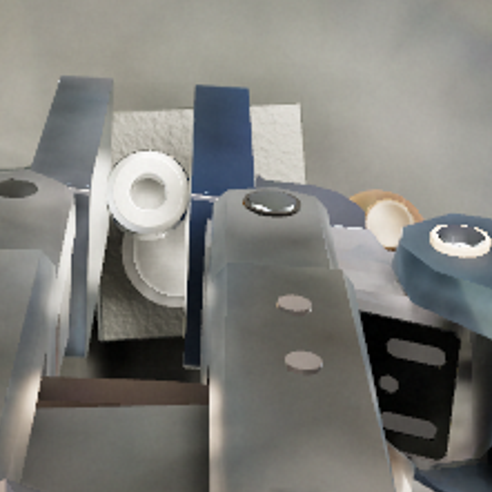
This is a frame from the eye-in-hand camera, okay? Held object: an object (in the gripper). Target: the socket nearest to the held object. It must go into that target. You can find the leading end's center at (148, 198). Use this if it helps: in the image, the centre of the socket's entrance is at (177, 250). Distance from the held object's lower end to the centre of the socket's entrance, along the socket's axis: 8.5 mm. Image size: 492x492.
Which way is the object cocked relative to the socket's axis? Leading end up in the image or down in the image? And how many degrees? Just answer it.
0°
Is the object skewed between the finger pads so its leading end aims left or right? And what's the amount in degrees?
0°
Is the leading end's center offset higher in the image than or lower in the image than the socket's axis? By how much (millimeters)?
6.5 mm higher
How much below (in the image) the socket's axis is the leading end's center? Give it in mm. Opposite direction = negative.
-6.5
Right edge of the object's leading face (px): (189, 198)
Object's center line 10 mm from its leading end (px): (147, 192)
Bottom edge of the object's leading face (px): (147, 240)
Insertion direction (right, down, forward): [-0.11, 0.16, 0.98]
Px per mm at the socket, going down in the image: 7.2
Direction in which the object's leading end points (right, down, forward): [-0.04, 0.17, 0.99]
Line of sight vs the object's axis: 5°
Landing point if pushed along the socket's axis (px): (143, 203)
